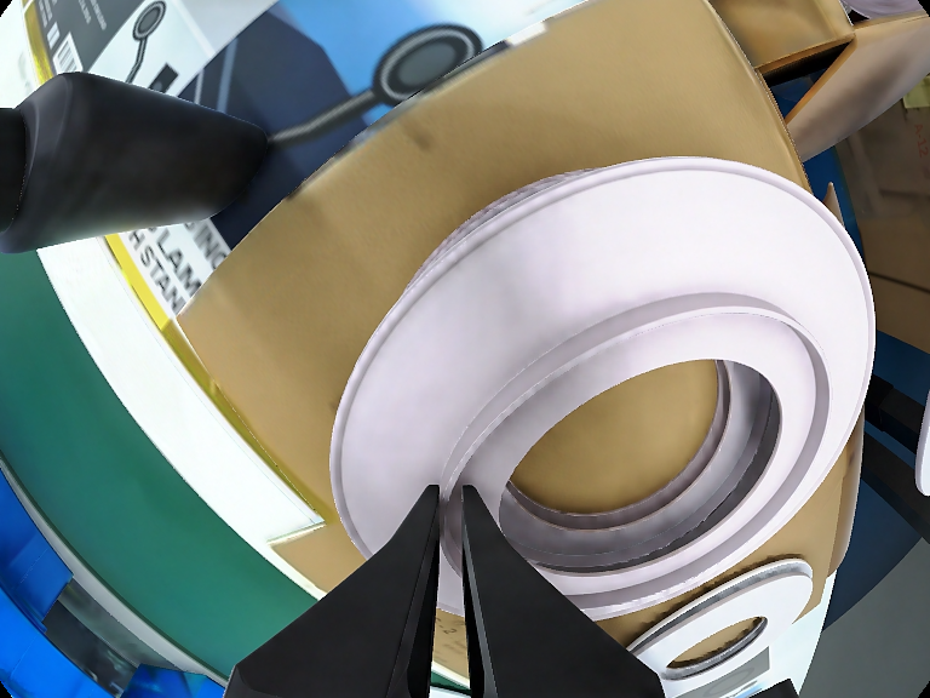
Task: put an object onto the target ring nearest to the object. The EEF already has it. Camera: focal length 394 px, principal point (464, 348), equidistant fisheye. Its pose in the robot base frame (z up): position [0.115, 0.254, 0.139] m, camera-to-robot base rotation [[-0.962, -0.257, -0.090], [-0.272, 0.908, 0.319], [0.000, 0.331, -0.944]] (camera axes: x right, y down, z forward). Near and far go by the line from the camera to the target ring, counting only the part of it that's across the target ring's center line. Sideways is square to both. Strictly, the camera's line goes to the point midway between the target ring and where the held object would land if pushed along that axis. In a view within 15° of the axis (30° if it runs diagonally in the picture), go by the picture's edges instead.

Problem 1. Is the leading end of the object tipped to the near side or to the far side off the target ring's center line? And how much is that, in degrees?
near side, 8.1 deg
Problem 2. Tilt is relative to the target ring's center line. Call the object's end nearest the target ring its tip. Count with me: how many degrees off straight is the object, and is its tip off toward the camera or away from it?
8.1 degrees, toward the camera.
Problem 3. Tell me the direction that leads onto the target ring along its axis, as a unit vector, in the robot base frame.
[0.00, 0.00, -1.00]
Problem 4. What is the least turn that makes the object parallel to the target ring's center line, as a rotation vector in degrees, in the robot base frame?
[9, 4, 0]
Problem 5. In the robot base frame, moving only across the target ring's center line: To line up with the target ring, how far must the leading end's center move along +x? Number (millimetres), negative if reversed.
-1.9
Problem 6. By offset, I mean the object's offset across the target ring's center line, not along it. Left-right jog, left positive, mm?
-2.0 mm
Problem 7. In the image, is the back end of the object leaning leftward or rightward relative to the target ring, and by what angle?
Leftward, 4.7°
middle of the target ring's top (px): (633, 449)
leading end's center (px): (652, 491)
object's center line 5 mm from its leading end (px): (657, 502)
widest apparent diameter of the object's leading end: 570 px
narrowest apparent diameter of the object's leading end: 414 px
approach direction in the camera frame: [0.00, -0.33, 0.94]
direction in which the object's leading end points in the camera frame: [-0.02, -0.48, 0.88]
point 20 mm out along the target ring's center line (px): (653, 482)
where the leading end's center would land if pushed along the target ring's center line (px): (627, 451)
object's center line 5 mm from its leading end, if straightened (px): (658, 501)
